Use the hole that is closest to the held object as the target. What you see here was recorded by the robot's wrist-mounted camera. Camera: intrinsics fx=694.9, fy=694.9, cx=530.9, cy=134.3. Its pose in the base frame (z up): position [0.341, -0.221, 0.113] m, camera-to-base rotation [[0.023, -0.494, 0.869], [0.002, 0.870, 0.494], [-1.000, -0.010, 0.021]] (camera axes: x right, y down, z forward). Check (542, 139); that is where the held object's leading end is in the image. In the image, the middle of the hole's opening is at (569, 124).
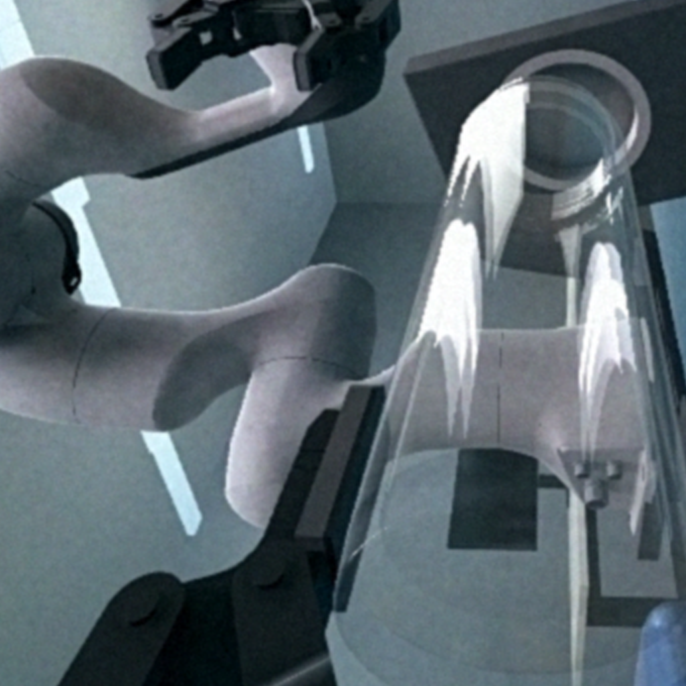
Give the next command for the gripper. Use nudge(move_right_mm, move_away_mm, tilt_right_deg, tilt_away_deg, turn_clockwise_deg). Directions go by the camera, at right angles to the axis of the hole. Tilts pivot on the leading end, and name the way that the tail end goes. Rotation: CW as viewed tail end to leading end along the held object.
nudge(12.1, 4.9, 1, 3, 0)

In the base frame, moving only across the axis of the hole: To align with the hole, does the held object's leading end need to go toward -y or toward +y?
+y

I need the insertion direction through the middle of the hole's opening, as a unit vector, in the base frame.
[1.00, 0.00, 0.00]

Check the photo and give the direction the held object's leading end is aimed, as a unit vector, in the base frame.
[1.00, 0.06, -0.01]

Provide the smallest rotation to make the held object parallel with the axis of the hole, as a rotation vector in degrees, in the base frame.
[0, -1, -3]
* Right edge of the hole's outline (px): (637, 123)
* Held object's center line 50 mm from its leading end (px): (539, 202)
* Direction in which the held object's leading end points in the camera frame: [0.03, -0.44, 0.90]
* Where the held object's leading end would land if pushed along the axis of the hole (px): (542, 115)
